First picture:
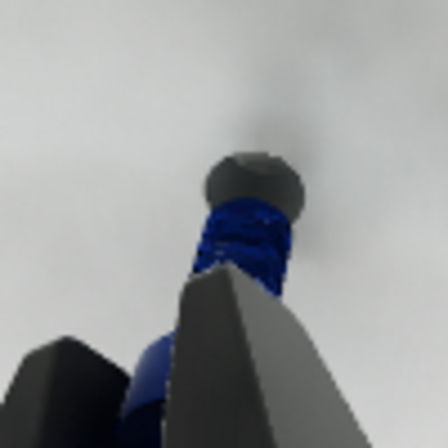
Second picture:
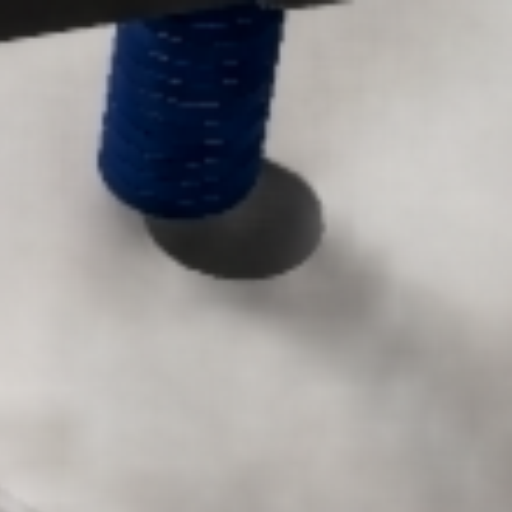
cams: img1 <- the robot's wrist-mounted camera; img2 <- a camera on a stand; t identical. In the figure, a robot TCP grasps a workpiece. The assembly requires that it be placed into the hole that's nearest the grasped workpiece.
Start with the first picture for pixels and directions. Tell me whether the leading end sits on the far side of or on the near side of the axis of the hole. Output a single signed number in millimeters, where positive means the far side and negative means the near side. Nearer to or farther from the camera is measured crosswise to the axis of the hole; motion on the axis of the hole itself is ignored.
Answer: 3.7
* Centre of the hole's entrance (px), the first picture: x=254, y=194
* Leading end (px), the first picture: x=249, y=230
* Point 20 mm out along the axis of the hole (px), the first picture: x=219, y=344
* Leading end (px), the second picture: x=178, y=168
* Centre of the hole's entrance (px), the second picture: x=234, y=214
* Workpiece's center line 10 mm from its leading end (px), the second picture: x=201, y=18
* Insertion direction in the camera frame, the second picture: [-0.09, 0.63, 0.77]
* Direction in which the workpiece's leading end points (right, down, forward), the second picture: [-0.09, 0.63, 0.77]
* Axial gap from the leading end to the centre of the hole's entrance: 0.5 mm
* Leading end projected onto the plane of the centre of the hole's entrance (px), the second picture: x=177, y=175
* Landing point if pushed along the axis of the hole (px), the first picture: x=249, y=227
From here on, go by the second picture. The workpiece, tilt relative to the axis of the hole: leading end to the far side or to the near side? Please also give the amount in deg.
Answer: 0°
